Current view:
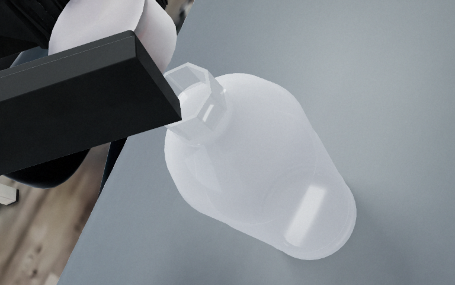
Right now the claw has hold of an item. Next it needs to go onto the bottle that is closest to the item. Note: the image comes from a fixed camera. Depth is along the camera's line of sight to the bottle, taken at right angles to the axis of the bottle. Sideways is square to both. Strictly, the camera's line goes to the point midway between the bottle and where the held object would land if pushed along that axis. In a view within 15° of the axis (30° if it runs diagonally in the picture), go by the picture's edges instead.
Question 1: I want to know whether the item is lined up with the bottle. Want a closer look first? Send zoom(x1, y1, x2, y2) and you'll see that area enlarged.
zoom(40, 0, 250, 210)
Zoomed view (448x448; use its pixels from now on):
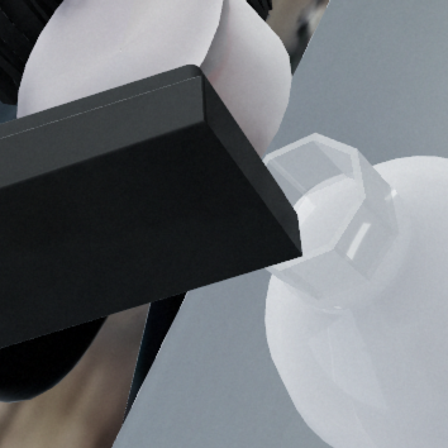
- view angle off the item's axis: 54°
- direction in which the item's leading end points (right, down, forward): [0.46, 0.36, 0.81]
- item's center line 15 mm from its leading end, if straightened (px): [128, 50]

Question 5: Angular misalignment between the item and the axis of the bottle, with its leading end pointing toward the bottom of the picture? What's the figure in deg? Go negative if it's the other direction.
-2
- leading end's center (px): [199, 115]
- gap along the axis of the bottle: 28.3 mm

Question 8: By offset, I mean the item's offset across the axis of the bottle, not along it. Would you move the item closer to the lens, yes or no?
No

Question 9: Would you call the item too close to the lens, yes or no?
Yes
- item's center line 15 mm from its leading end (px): [123, 52]
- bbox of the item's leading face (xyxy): [116, 21, 292, 215]
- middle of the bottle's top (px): [298, 199]
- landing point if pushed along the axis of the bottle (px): [301, 207]

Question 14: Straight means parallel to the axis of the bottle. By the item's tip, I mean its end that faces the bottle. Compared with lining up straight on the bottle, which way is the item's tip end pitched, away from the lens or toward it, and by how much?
Toward the lens, 2°
